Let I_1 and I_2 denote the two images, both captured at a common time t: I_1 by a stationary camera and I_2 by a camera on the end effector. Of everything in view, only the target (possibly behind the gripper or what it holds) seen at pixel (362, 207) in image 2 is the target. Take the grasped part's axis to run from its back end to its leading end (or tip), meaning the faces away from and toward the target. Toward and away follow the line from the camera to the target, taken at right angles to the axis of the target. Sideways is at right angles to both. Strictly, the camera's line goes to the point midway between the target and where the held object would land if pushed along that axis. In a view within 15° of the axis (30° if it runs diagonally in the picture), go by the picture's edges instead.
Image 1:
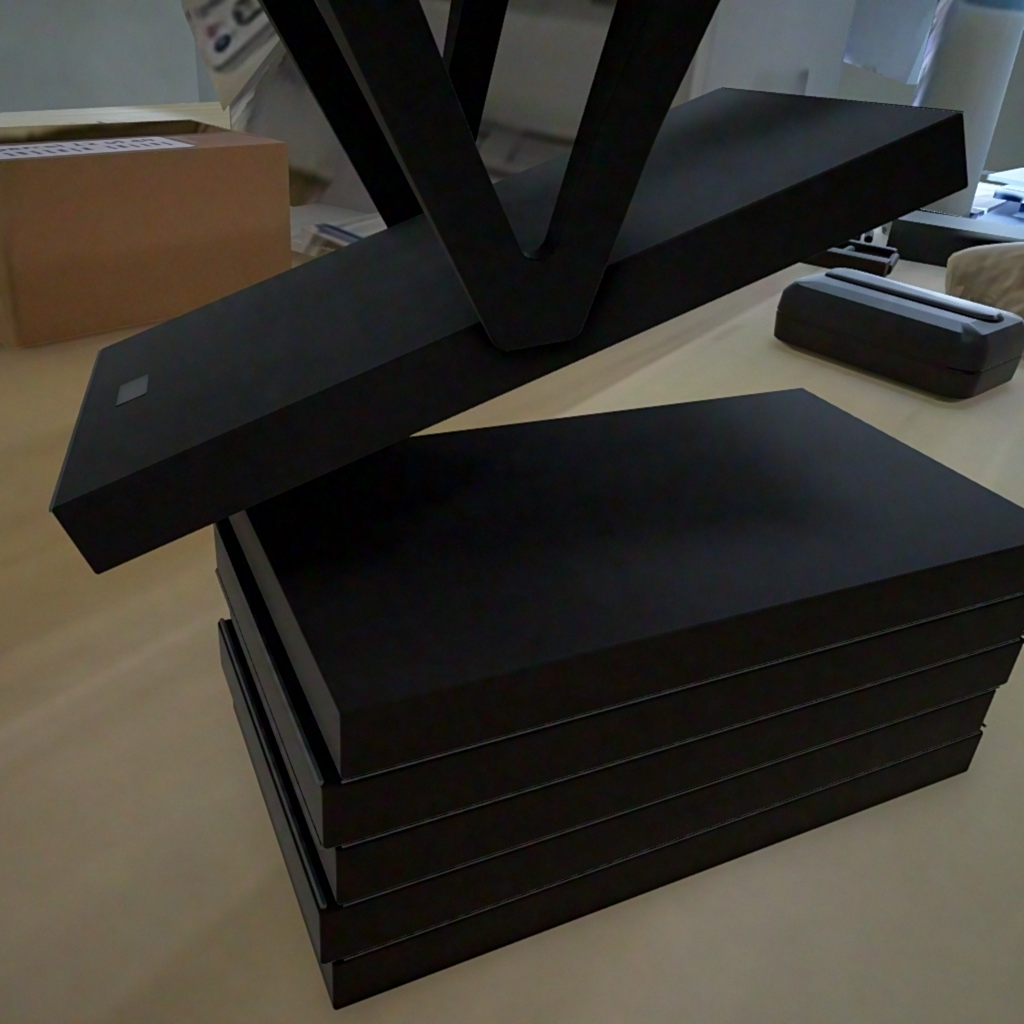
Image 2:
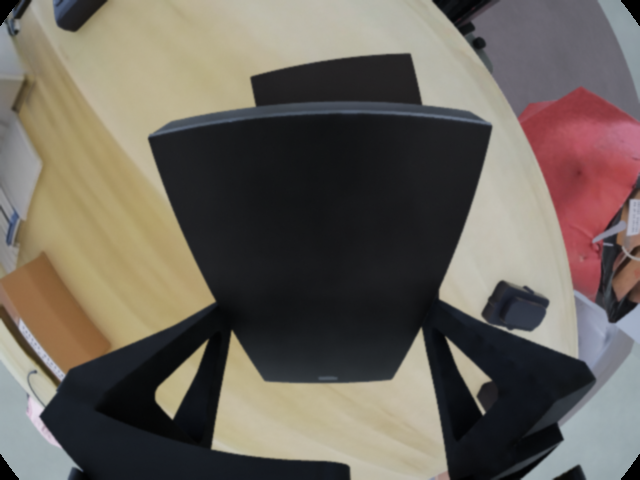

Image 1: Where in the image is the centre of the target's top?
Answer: (647, 496)
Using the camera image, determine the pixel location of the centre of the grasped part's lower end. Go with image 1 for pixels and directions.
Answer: (486, 309)
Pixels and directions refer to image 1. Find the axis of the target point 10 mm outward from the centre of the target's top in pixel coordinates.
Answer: (654, 454)
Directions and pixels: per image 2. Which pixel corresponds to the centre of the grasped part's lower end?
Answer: (325, 297)
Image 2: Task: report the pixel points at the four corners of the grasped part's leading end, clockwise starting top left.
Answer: (170, 121), (470, 110), (390, 362), (266, 364)
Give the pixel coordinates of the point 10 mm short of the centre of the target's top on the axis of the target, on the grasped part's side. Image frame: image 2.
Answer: (365, 211)
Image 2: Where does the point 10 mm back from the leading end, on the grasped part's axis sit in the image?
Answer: (325, 315)
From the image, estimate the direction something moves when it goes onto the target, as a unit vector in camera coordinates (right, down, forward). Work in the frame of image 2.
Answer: [-0.03, -0.31, 0.95]
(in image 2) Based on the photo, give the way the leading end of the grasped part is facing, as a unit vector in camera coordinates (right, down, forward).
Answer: [0.01, -0.66, 0.76]
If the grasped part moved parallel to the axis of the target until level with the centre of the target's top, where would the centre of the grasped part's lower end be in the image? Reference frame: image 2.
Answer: (322, 265)
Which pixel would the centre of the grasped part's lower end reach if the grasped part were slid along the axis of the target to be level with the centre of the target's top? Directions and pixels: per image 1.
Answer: (476, 459)
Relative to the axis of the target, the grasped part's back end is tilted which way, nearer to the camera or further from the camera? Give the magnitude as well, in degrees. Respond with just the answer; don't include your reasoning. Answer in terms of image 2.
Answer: further, 20.7 degrees
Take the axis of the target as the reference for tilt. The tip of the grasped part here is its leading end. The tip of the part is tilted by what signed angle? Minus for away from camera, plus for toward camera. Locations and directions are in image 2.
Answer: +20.7°
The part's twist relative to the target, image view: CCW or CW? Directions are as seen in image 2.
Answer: CW
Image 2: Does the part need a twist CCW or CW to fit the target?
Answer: It needs an 8.8° twist CCW.
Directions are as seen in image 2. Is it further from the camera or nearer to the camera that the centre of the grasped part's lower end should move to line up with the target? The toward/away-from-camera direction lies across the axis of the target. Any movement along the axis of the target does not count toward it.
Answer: nearer
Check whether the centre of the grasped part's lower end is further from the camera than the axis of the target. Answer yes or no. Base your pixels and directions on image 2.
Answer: yes
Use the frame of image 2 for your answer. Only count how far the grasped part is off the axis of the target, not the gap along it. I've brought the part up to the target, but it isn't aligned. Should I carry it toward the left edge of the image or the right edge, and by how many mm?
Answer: The right edge, 31.9 mm
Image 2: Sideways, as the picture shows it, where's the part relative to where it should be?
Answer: Too far left
